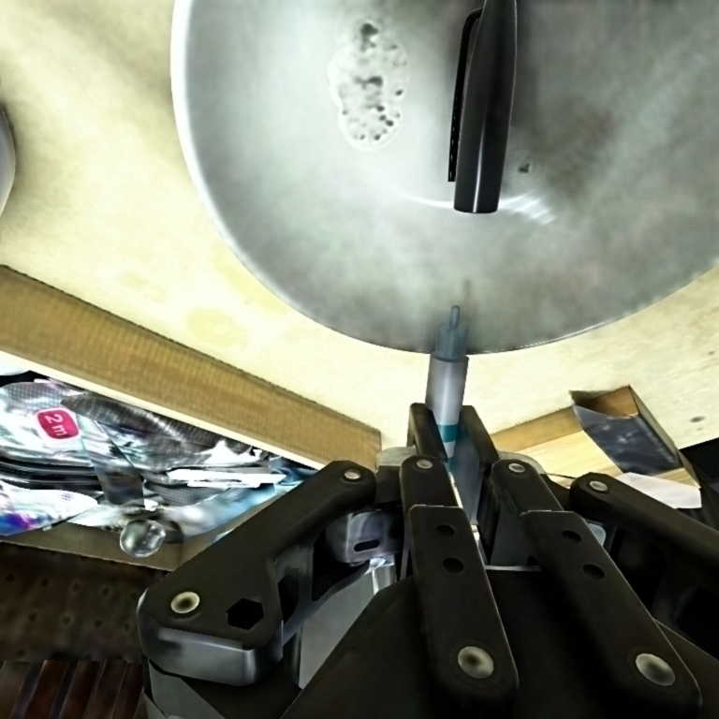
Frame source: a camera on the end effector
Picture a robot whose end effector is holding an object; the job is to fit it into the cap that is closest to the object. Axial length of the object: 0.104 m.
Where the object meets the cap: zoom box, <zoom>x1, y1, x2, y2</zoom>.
<zoom>310, 180, 620, 490</zoom>
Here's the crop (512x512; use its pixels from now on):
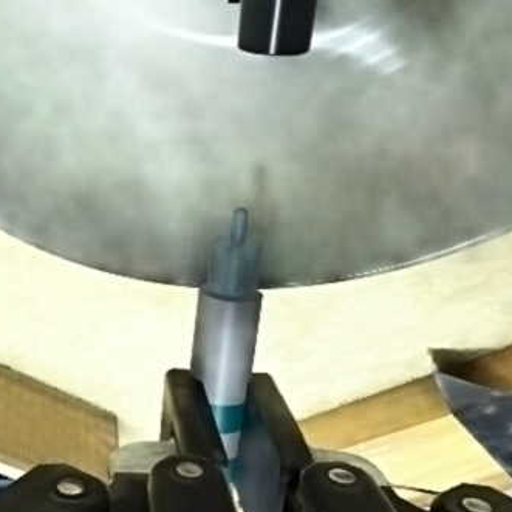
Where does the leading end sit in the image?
[241, 207]
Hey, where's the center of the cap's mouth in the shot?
[272, 49]
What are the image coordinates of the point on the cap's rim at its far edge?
[273, 44]
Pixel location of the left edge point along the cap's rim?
[241, 47]
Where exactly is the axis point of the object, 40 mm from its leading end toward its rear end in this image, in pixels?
[217, 401]
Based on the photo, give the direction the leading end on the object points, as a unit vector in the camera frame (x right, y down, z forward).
[0.06, -0.95, -0.32]
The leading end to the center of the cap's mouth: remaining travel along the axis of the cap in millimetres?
28.3 mm
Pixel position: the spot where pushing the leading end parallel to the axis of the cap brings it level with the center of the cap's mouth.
[258, 50]
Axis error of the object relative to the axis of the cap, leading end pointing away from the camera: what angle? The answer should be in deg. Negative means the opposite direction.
9
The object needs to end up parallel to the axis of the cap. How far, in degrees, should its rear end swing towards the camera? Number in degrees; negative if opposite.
-9
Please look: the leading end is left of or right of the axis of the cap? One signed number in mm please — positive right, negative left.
-2.3
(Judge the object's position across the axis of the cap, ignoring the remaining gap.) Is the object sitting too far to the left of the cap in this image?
Yes
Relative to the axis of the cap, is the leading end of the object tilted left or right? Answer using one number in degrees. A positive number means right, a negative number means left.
1
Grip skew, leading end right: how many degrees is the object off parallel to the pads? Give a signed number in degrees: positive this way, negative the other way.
0
